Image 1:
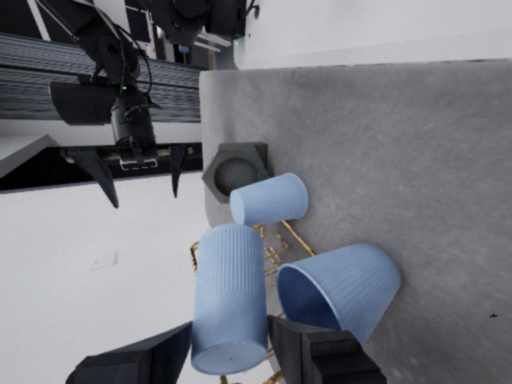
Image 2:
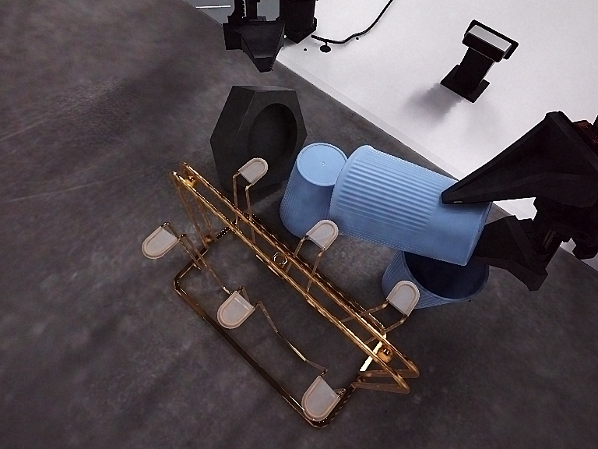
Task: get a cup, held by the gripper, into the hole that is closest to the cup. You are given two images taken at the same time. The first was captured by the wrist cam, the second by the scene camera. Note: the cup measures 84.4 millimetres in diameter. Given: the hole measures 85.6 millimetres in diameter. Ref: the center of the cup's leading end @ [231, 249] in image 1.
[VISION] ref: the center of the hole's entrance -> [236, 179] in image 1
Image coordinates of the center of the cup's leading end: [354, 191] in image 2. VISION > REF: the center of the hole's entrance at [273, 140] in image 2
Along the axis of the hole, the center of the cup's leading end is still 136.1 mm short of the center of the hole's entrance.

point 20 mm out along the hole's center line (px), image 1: [236, 183]
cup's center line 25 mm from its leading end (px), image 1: [231, 265]
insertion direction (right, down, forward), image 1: [-0.11, -0.50, 0.86]
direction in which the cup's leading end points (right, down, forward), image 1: [-0.12, -0.46, 0.88]
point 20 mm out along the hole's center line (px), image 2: [286, 144]
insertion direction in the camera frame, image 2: [-0.76, -0.37, 0.54]
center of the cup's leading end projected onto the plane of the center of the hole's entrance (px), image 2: [252, 153]
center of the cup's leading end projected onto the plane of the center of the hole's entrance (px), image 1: [232, 194]
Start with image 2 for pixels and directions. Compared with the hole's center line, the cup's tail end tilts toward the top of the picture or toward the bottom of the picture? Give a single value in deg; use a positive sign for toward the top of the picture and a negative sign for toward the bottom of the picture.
+2.1
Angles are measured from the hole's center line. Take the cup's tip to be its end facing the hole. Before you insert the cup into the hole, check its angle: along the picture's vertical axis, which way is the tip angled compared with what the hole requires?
Down
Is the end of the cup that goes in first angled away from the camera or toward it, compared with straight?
toward
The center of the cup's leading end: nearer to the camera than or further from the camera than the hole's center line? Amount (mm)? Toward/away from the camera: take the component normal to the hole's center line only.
nearer, 27.8 mm
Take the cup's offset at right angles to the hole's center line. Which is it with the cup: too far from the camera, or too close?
Too close to the camera, 27.8 mm.
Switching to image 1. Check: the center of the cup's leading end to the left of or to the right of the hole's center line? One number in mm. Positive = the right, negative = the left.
-8.1
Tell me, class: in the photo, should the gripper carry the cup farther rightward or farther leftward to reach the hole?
It should carry it farther rightward.
